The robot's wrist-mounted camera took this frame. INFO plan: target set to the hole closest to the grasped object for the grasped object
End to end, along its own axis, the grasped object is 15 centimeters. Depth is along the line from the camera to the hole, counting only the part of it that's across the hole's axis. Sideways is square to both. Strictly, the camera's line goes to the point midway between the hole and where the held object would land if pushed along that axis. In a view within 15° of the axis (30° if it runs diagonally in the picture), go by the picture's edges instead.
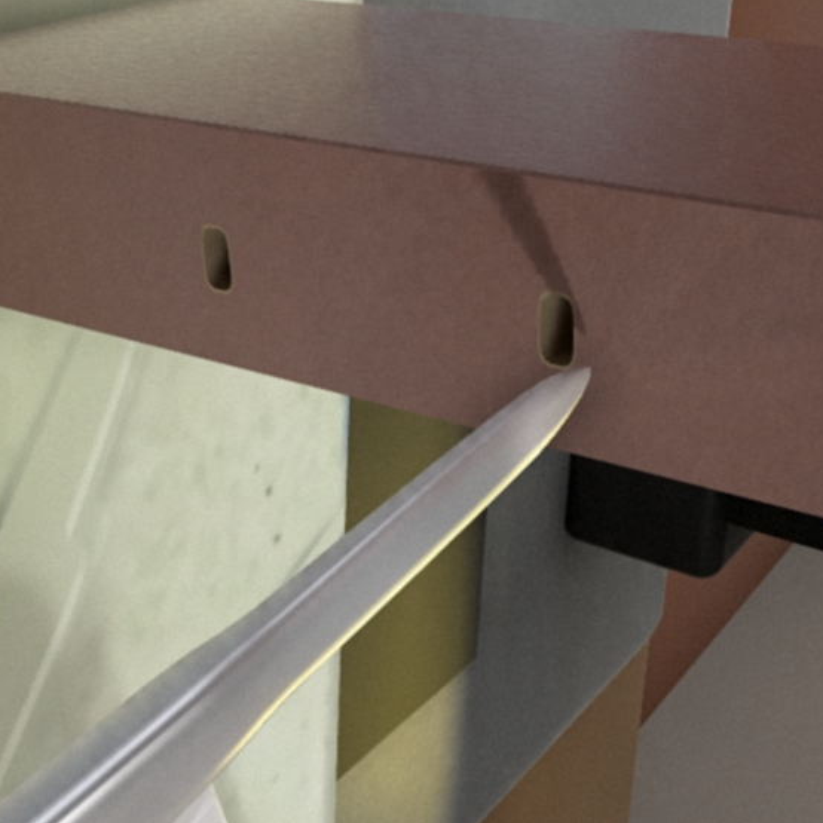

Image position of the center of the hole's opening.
[556, 330]

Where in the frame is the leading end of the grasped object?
[589, 371]

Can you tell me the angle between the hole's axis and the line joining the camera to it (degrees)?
36

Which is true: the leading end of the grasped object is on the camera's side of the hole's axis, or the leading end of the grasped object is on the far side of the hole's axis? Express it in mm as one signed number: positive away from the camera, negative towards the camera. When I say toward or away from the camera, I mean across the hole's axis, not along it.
-1.8

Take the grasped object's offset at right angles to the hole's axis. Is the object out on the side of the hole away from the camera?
No

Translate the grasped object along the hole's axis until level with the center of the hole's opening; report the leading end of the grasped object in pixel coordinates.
[602, 360]

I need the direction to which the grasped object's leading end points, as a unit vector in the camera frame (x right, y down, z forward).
[0.40, -0.28, 0.87]

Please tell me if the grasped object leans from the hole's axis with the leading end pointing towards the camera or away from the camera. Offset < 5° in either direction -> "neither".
Away

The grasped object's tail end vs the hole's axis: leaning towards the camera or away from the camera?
Towards

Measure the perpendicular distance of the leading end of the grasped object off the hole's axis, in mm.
4.8
